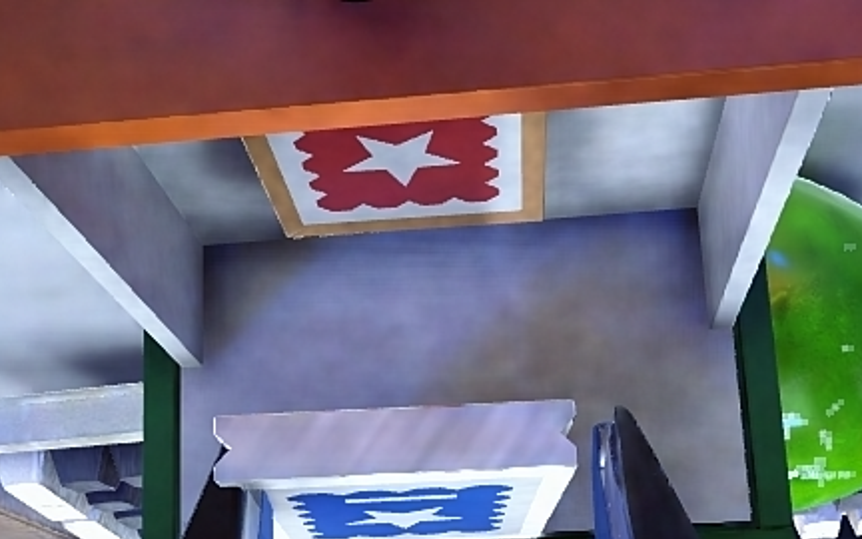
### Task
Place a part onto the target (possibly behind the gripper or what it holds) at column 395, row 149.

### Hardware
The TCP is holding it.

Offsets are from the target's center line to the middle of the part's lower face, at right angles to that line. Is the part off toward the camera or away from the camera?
away from the camera
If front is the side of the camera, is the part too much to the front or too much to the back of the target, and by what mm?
Too much to the back, 4.7 mm.
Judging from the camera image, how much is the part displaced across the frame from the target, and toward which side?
0.6 mm toward the left
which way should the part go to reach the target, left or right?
right
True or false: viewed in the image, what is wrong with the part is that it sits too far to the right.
False
